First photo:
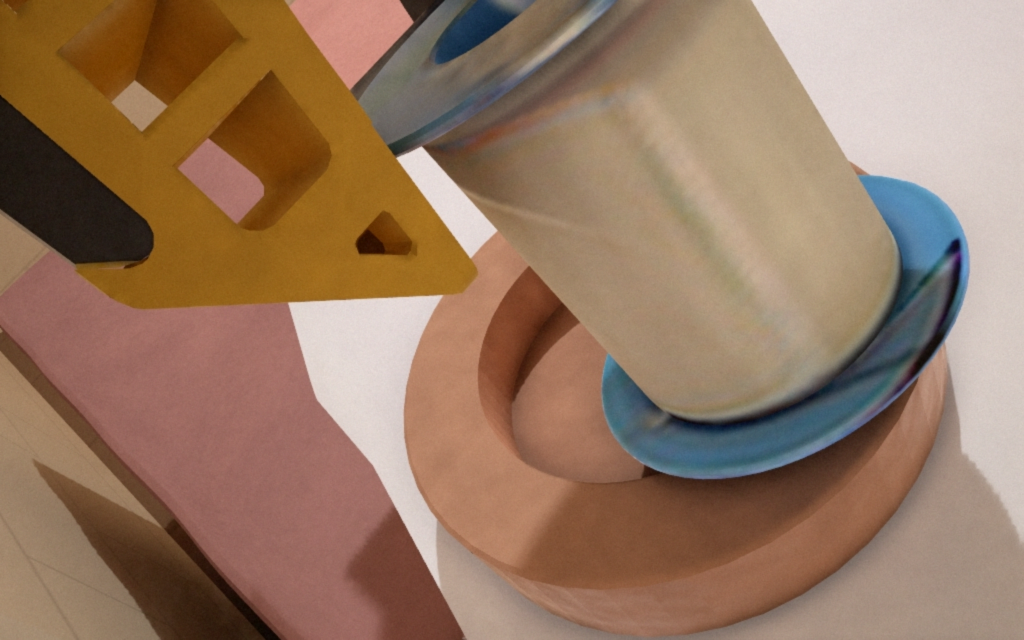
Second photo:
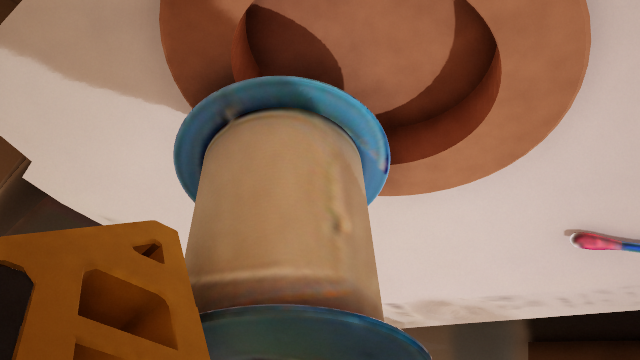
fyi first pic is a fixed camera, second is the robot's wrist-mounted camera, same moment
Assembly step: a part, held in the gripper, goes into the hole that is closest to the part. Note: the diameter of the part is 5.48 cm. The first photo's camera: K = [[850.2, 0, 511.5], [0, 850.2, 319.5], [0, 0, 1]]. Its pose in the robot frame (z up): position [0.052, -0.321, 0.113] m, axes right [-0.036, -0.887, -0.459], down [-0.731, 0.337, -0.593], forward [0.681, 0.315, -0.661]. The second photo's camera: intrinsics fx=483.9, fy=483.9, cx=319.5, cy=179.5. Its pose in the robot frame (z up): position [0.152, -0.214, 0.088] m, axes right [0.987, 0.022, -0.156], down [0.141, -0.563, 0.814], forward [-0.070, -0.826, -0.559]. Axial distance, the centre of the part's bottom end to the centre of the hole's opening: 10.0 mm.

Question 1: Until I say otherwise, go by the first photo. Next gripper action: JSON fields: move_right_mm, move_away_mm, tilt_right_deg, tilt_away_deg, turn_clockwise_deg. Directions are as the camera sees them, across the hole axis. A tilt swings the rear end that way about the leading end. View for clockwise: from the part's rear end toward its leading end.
{"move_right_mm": -18.4, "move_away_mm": 20.7, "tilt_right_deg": 9, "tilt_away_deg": -13, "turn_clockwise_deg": 0}

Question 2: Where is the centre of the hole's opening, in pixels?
(631, 323)

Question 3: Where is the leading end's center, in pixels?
(765, 317)

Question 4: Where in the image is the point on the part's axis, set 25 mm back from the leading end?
(671, 192)

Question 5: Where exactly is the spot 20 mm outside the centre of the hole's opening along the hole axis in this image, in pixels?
(585, 247)

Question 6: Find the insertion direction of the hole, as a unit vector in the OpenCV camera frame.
[0.46, 0.59, 0.66]

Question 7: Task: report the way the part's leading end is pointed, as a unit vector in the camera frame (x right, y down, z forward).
[0.62, 0.64, 0.45]

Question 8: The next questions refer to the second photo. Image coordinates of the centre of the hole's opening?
(360, 85)

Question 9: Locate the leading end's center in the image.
(283, 166)

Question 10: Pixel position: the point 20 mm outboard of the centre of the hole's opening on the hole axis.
(350, 154)

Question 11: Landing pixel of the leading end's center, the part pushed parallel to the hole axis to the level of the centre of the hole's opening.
(290, 136)

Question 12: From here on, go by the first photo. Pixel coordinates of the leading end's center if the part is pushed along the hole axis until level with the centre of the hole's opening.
(782, 357)
